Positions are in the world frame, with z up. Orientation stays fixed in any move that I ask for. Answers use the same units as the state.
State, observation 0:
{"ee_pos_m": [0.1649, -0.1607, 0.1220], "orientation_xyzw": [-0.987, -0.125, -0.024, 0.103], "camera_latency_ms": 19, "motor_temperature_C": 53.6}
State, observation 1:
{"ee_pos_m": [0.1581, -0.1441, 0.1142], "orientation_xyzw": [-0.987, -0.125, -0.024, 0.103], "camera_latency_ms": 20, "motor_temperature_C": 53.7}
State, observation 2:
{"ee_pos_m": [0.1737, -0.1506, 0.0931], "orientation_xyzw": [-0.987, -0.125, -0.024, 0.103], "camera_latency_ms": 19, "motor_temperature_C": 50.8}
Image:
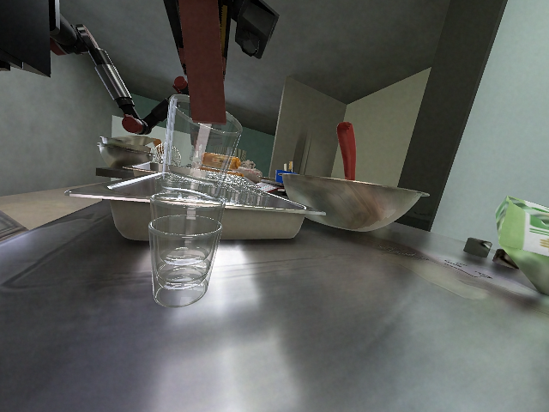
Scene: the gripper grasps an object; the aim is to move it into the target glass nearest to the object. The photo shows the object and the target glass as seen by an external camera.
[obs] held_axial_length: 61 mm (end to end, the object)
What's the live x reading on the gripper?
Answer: 0.1737 m
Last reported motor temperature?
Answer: 50.8 C
